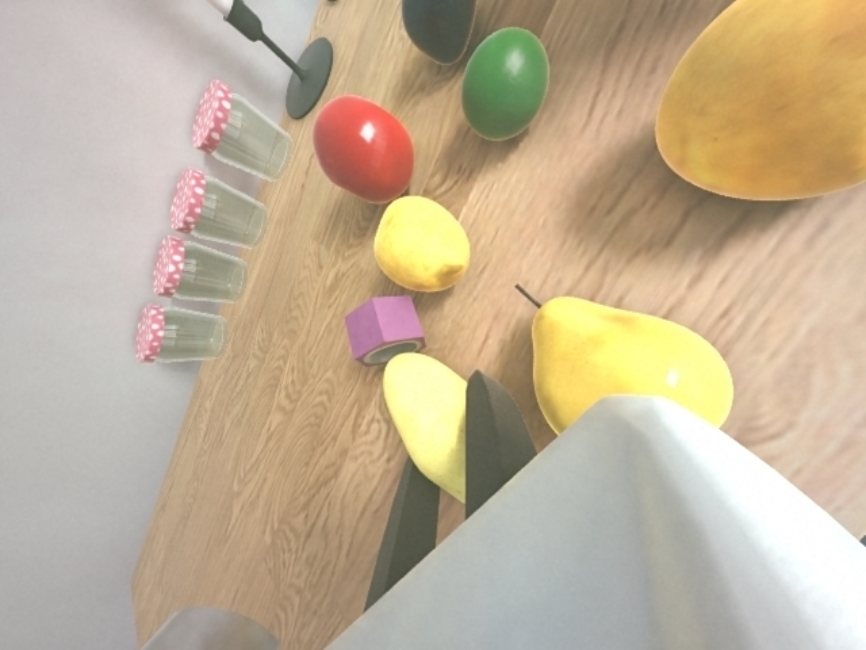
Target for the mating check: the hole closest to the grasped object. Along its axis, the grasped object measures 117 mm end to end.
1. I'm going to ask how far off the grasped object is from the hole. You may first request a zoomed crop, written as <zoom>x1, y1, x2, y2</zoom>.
<zoom>350, 330, 530, 510</zoom>
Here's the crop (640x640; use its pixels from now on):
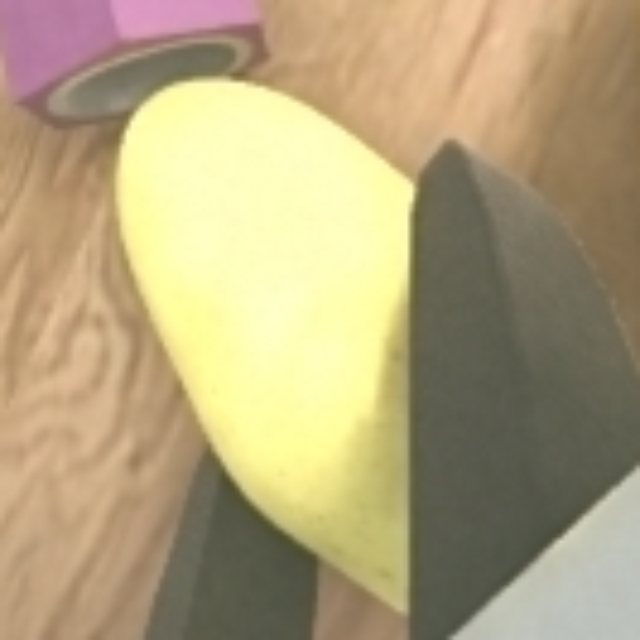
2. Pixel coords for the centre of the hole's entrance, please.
(151, 79)
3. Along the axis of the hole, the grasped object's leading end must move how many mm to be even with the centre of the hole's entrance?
6 mm
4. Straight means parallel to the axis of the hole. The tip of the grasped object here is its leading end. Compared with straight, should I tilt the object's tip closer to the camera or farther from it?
Closer to the camera.
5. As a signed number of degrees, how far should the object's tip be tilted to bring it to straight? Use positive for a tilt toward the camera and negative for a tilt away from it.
+9.6°
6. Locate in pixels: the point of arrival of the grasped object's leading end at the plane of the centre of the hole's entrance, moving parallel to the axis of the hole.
(144, 76)
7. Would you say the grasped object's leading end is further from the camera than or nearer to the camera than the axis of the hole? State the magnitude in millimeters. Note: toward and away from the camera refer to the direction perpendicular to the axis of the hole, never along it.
Unclear from this view: probably between 14 mm nearer and 1 mm further. A closer look or another angle would help.
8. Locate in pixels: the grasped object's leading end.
(152, 103)
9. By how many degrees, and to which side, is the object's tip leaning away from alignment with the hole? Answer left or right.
22.2 degrees, left
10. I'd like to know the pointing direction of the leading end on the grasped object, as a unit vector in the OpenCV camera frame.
[-0.65, -0.65, 0.39]
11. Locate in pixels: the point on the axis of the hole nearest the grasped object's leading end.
(159, 106)
